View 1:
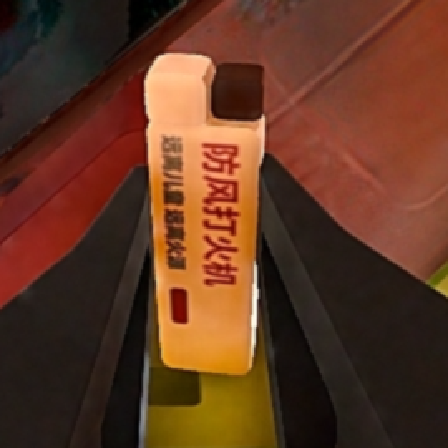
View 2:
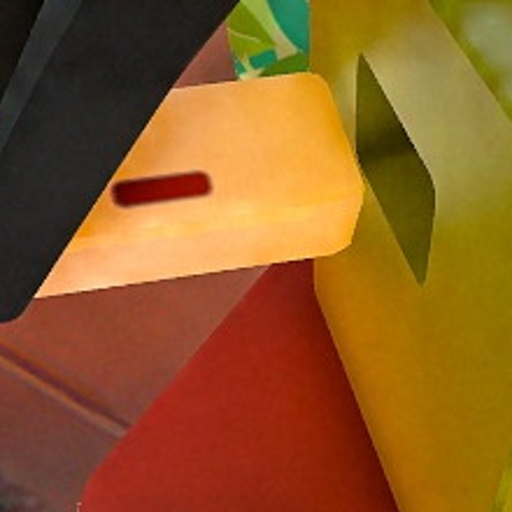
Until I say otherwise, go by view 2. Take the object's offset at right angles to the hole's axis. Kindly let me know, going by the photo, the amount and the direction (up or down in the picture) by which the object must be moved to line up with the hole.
Down, 2 mm
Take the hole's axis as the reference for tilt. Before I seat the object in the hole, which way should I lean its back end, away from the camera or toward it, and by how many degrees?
Away from the camera, by 5 degrees.
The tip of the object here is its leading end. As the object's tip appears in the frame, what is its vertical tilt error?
Tip tilted down
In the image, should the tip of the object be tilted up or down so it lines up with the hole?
up
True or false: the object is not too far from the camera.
False
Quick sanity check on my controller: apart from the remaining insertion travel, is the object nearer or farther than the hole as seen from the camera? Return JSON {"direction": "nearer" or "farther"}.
{"direction": "farther"}
